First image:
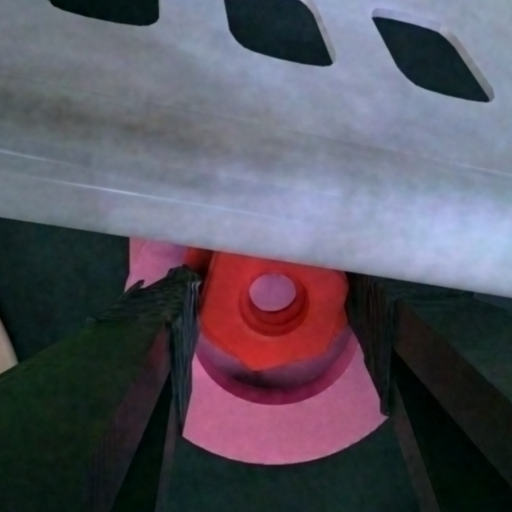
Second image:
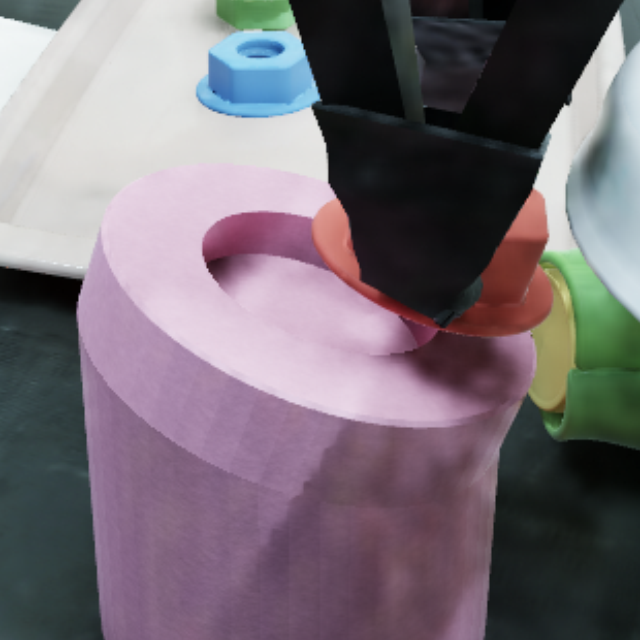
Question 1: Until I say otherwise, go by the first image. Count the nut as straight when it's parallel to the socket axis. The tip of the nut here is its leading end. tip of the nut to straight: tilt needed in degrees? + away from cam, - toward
+2°

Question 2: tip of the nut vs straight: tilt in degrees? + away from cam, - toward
-2°

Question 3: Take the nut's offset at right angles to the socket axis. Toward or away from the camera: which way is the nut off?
Toward the camera
